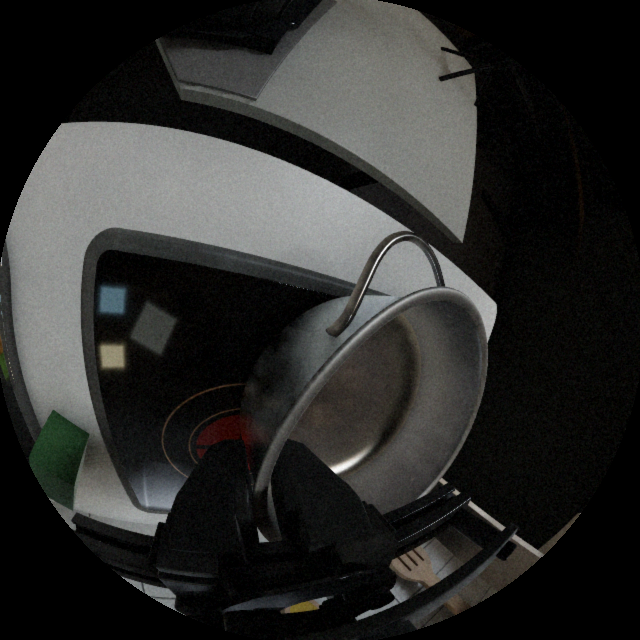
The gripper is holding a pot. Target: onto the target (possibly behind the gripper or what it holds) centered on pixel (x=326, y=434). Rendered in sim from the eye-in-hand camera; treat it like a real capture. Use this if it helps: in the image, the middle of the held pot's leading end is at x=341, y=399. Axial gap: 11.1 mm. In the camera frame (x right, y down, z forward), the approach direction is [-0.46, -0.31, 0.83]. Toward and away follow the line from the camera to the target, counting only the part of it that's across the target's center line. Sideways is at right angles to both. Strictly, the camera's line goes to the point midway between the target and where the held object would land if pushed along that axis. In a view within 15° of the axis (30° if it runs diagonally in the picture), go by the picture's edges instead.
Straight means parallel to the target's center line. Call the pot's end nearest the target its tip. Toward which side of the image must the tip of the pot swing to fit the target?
Right

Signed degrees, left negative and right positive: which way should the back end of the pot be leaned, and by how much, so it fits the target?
-5°

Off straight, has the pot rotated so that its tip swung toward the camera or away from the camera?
Away from the camera

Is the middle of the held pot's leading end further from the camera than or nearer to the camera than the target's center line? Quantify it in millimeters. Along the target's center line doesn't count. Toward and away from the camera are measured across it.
Nearer, 34 mm

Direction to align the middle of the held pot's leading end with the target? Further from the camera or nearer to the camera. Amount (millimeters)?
Further, 34 mm
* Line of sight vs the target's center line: 56°
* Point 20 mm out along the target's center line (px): x=341, y=455
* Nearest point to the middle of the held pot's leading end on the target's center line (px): x=334, y=445
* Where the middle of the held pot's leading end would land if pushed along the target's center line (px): x=331, y=388
